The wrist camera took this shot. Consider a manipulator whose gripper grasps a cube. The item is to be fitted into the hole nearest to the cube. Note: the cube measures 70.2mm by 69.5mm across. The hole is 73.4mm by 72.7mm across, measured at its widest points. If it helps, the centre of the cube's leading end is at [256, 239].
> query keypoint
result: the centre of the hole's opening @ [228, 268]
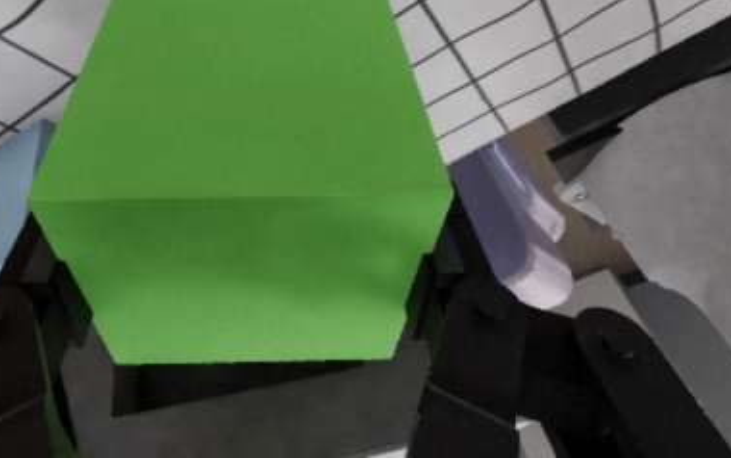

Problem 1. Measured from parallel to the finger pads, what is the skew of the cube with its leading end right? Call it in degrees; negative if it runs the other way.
0
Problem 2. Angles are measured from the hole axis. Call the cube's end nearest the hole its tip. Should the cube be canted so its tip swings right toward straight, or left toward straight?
Right
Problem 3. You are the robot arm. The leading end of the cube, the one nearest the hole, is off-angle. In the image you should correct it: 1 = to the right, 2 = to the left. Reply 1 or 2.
1
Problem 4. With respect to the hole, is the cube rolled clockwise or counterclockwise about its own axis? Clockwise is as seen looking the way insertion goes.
Clockwise
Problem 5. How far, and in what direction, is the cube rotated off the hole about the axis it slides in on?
9 degrees clockwise
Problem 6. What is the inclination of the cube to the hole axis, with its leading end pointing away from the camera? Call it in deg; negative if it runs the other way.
-6
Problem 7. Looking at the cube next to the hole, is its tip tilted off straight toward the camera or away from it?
Its tip is tilted off toward the camera.
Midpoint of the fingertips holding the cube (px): [250, 175]
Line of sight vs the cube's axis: 31 degrees
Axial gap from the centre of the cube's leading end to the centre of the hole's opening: 22 mm
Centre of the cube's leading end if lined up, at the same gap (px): [222, 239]
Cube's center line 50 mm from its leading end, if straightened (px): [246, 143]
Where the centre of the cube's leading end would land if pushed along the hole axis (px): [259, 267]
